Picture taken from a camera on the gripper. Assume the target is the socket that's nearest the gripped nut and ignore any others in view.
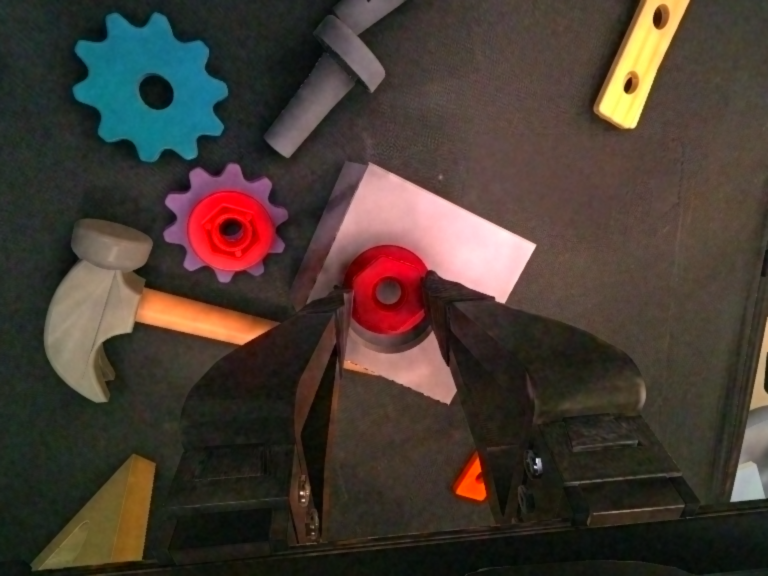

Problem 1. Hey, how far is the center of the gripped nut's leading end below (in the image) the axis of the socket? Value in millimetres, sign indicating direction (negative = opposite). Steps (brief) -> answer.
Leading end at (387, 289), socket at (390, 306)
Gap along the axis ≈ 1.7 mm
Pushed straight in, it lands at (387, 288)
Its miss has a component of 17.7 px up in the image
Scale that way ≈ 2.5 px/mm
Offset = 17.7 / 2.5 = 7.1 mm
Final answer: -7.1
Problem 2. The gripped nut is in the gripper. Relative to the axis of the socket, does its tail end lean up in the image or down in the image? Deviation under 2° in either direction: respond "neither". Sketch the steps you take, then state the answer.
Leading end at (387, 289)
10 mm back along its center line: (388, 293)
If it were straight, that would be at (388, 295)
The difference has a component of 2.8 px up in the image
At about 2.7 px/mm, that's 2.8 / 2.7 = 1.0 mm
Its tail end leans asin(1.0 / 10) = 6° that way, so its leading end points down in the image
Final answer: up
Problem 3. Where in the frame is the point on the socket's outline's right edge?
(440, 306)
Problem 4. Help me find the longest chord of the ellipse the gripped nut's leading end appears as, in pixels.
90
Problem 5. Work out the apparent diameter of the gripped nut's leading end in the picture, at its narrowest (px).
89
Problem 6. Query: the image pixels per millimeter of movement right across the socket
2.6
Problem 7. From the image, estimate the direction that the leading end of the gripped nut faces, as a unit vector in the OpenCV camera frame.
[-0.03, -0.11, 0.99]
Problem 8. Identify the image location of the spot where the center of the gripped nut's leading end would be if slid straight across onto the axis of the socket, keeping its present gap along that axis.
(390, 307)
